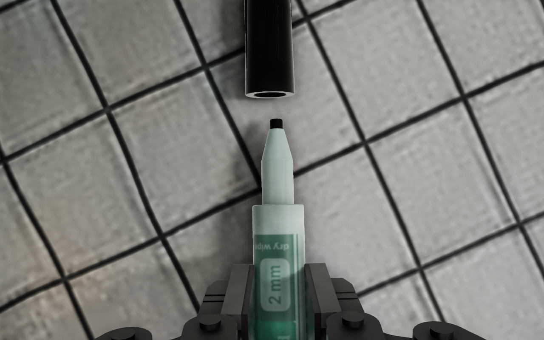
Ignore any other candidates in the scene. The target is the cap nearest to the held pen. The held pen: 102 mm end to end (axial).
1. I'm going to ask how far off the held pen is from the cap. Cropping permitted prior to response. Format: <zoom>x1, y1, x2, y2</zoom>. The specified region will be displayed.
<zoom>210, 50, 350, 190</zoom>
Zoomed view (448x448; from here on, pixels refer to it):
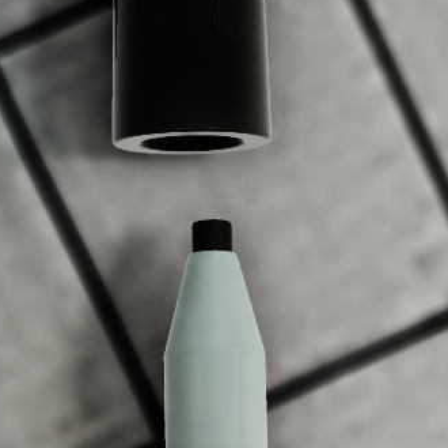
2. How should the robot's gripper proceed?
Tilt the held pen's rear end 7 degrees further from the camera, pivoting on its leading end. Shift the held pen 1.8 mm to the left. Then push it straight in.
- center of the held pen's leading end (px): [211, 223]
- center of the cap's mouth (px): [192, 143]
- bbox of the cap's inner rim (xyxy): [141, 135, 242, 150]
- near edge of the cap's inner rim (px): [191, 135]
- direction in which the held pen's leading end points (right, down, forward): [-0.02, -0.99, 0.11]
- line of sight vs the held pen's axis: 78 degrees
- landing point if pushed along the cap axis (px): [210, 143]
